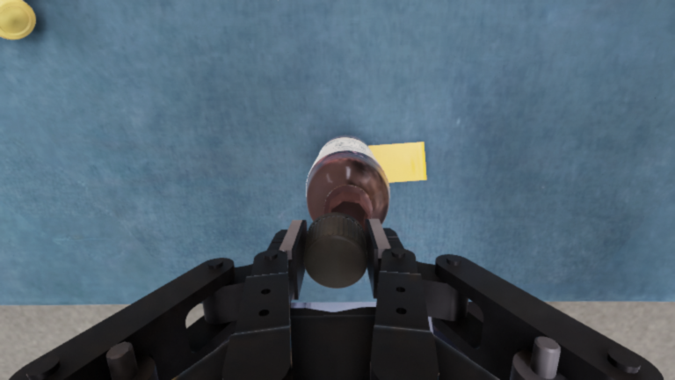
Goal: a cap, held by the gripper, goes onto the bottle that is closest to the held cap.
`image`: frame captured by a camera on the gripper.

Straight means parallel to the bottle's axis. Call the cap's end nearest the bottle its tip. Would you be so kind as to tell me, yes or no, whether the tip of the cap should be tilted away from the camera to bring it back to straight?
Yes

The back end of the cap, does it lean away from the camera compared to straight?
Yes

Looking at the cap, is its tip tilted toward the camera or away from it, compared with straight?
toward

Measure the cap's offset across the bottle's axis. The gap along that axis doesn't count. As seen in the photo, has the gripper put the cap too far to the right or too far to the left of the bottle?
It has put it too far to the left.

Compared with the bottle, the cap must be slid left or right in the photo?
Right

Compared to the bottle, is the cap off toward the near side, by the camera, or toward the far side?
Toward the far side, 3 mm.
